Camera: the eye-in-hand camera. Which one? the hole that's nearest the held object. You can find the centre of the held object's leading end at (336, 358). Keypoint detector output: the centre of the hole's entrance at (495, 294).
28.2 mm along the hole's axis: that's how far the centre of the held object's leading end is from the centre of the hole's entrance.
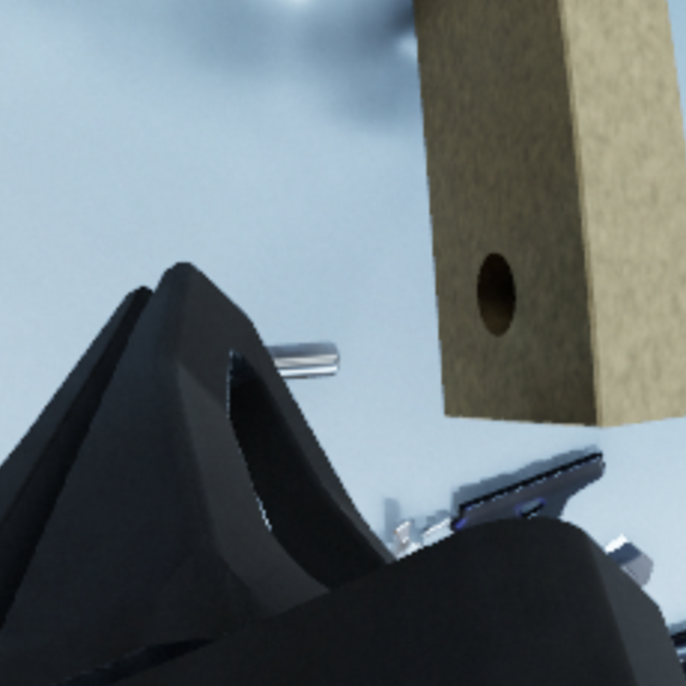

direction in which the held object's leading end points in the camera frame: [0.96, -0.02, 0.27]
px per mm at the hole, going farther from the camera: 3.0
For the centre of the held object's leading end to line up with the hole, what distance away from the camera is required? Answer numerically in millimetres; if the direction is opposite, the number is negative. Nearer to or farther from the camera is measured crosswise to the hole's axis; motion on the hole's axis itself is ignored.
+6
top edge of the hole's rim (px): (492, 252)
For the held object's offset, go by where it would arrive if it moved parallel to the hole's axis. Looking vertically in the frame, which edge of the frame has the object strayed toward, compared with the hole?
The bottom edge
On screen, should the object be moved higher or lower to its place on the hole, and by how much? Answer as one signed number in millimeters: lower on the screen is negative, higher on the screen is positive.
+8 mm
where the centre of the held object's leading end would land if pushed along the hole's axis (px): (517, 344)
